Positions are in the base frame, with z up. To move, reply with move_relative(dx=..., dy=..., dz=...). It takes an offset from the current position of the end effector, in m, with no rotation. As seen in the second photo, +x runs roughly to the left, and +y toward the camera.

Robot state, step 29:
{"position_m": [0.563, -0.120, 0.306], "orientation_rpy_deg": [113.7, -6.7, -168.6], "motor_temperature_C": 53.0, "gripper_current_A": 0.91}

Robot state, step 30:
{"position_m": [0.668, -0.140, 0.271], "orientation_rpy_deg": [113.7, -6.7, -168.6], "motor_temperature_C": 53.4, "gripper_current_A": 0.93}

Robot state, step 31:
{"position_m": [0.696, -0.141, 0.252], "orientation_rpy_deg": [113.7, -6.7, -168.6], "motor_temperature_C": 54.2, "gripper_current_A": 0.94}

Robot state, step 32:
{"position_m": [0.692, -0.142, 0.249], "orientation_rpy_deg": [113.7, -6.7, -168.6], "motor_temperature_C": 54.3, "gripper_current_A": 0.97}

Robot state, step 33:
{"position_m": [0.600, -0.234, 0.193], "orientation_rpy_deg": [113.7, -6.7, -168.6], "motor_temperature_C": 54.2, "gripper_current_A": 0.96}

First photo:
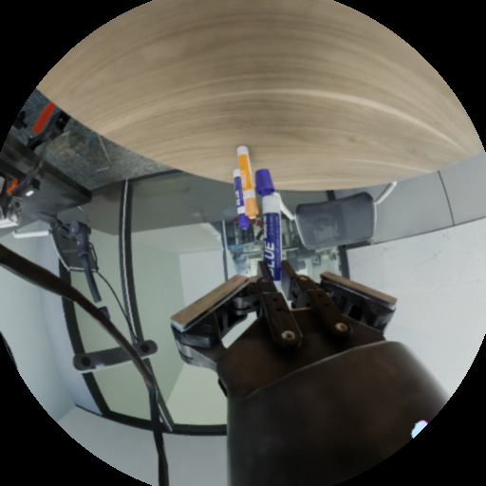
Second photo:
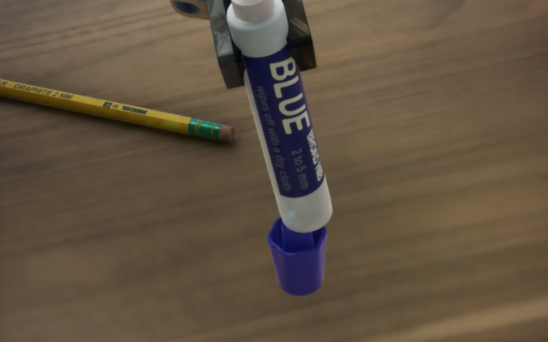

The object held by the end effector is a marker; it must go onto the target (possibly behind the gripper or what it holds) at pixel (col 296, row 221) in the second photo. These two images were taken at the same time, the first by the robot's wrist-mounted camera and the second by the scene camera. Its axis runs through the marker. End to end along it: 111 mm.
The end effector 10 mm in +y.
move_relative(dx=0.000, dy=0.010, dz=0.000)
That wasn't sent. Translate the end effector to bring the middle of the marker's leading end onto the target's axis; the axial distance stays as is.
move_relative(dx=0.004, dy=0.002, dz=0.000)
